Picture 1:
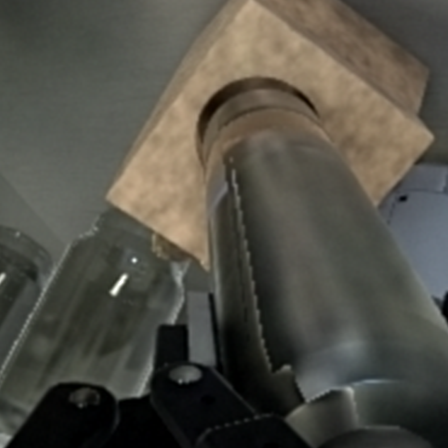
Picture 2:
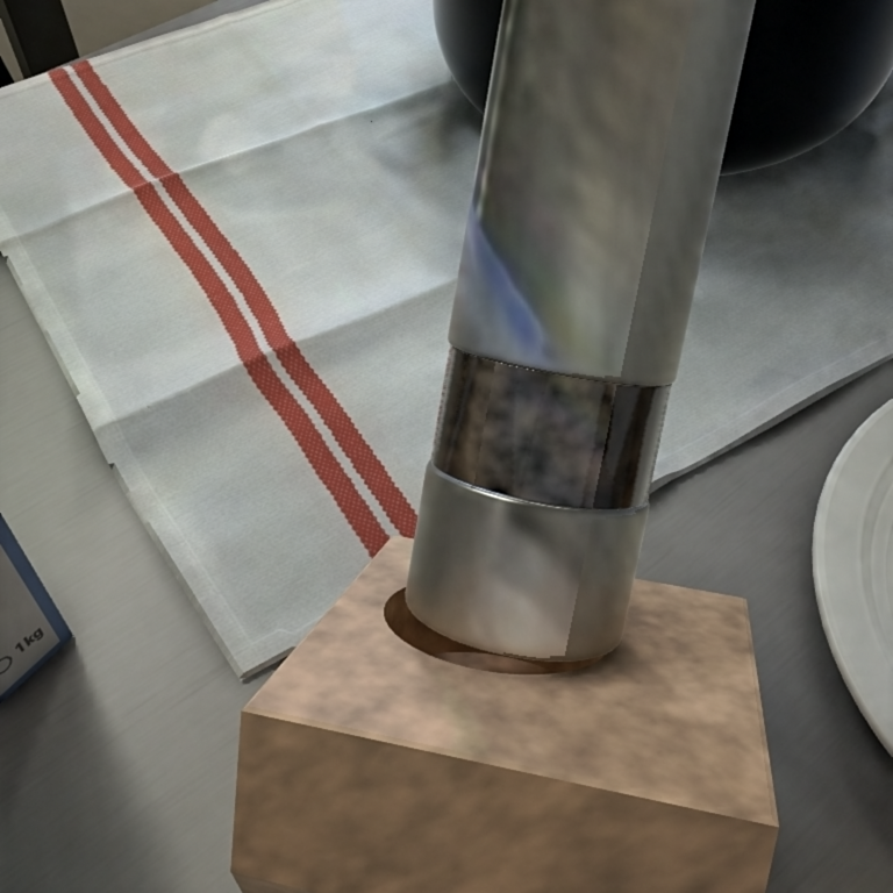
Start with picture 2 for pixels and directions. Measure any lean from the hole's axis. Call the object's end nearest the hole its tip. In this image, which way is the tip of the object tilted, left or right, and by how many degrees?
Left, 3 degrees
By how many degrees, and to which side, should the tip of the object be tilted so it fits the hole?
3° to the right
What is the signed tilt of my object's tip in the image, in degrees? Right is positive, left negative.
-3°
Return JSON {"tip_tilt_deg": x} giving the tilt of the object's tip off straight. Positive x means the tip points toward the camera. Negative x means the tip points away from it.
{"tip_tilt_deg": 4}
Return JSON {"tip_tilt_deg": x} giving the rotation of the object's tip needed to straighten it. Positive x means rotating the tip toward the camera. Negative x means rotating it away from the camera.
{"tip_tilt_deg": -4}
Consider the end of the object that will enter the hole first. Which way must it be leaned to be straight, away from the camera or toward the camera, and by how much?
Away from the camera, 4°
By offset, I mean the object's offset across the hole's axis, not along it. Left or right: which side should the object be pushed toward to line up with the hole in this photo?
left
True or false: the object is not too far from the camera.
True
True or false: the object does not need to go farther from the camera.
False
